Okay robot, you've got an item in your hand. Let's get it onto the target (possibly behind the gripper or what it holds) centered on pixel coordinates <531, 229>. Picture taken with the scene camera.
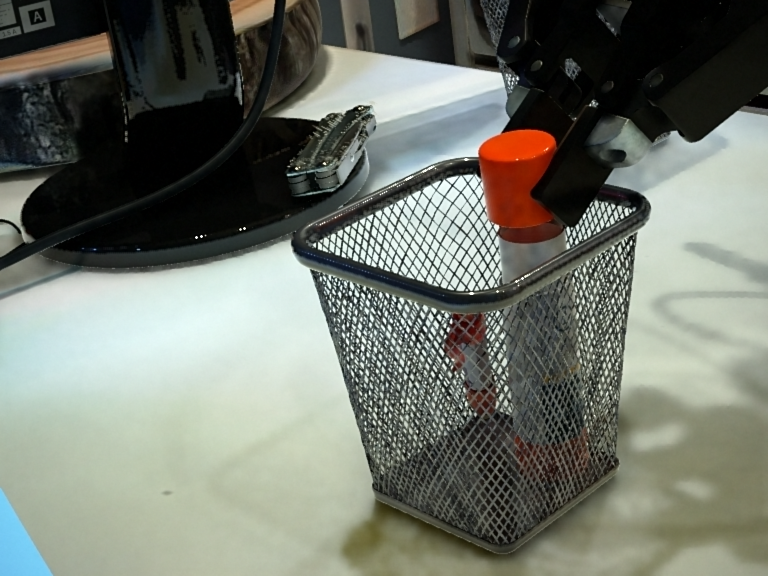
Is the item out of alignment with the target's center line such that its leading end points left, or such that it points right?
right

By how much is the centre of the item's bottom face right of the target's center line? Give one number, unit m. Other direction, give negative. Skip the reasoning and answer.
-0.001

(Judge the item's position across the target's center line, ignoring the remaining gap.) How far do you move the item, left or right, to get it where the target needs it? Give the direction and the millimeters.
1 mm right

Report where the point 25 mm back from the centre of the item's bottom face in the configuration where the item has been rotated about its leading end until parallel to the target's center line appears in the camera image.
[519, 143]

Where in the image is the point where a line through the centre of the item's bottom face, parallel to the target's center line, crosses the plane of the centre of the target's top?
[527, 228]

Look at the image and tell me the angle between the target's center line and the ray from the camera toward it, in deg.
66 degrees

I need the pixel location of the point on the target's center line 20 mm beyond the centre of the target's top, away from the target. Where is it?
[526, 176]

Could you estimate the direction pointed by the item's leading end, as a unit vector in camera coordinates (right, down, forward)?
[0.17, 0.87, 0.46]

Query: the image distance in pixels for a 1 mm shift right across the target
2.9

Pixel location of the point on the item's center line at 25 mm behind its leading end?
[516, 145]

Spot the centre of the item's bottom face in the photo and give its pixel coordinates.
[525, 210]

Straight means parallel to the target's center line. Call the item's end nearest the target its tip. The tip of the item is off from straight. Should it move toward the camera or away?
toward

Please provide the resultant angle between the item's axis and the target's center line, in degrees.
4 degrees
